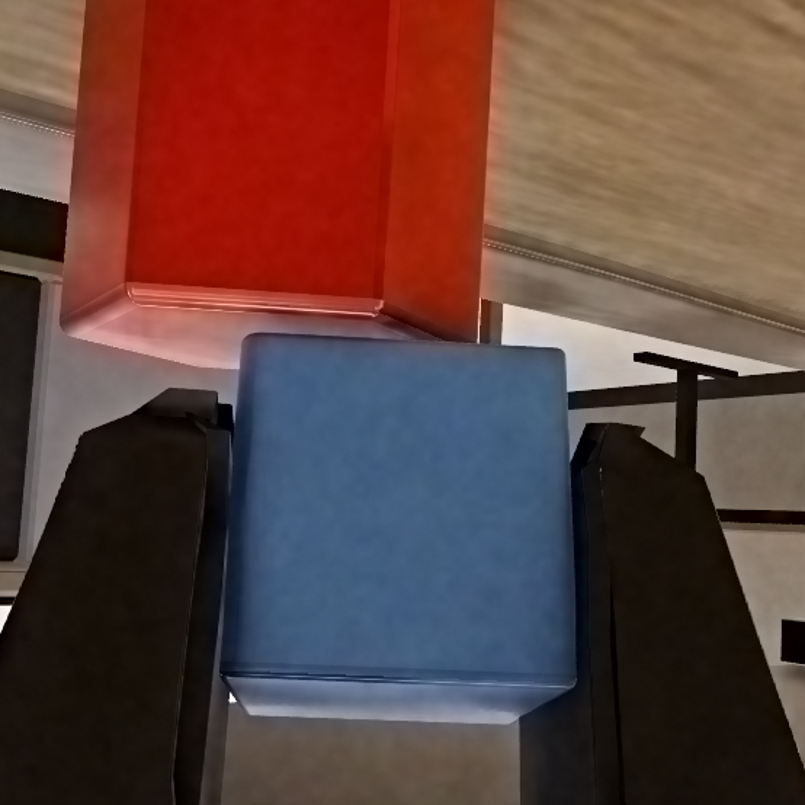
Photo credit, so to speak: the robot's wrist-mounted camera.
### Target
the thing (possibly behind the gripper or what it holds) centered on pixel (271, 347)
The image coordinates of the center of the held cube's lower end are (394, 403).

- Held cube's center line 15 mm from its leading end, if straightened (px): (386, 555)
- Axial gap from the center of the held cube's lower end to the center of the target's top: 5.2 mm
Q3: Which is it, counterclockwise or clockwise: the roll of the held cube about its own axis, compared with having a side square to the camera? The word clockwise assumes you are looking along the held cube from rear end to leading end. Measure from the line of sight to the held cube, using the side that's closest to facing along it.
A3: Clockwise
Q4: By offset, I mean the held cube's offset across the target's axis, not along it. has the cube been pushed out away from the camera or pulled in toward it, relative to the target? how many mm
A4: pulled in toward the camera, 3.0 mm
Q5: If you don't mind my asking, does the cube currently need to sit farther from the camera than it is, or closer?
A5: farther
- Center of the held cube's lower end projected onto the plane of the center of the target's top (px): (397, 351)
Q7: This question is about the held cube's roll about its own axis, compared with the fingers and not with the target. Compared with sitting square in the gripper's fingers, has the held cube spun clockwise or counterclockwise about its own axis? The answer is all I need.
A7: Counterclockwise
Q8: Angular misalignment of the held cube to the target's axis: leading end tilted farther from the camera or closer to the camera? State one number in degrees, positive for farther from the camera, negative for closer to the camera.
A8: 16
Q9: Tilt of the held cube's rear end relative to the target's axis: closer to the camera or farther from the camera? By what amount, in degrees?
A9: 16 degrees closer
